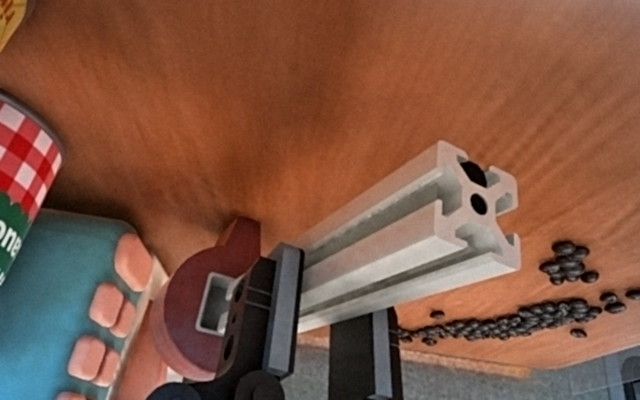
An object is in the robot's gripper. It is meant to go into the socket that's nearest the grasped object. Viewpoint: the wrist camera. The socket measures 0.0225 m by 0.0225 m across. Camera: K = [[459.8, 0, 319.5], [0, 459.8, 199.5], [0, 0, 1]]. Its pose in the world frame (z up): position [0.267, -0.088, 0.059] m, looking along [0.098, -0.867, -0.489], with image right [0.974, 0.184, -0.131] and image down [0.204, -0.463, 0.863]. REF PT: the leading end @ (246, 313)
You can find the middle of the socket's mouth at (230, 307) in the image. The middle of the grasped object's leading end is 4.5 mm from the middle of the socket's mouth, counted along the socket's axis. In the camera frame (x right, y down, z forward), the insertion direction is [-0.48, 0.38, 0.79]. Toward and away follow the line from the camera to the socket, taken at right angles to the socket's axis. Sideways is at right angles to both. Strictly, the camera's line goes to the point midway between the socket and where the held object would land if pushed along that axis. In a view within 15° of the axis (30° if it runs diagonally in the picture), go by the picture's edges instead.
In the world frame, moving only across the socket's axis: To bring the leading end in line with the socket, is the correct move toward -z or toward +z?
-z
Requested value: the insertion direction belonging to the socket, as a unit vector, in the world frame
[-0.31, -0.95, 0.00]
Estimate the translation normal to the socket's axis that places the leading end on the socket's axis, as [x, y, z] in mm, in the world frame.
[-5.9, 1.9, -1.9]
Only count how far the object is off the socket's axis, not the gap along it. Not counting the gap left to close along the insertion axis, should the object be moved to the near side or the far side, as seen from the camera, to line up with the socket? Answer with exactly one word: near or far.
near
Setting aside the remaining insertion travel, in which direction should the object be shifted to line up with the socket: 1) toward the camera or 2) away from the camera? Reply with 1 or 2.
1
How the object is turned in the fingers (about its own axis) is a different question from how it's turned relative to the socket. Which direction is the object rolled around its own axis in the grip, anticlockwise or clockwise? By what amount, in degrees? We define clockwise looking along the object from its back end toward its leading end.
0°
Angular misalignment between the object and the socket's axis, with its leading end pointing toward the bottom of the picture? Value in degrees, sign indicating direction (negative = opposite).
-1
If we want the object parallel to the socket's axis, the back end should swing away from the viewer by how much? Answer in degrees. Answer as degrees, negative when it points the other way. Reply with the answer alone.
+1
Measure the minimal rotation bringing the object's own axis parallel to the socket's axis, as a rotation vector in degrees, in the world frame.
[-1, 0, -1]
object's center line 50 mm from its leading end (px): (296, 289)
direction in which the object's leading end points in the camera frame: [-0.47, 0.36, 0.81]
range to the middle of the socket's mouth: 20.7 cm
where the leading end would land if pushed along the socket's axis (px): (243, 314)
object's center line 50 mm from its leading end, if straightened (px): (298, 286)
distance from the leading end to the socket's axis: 6.4 mm
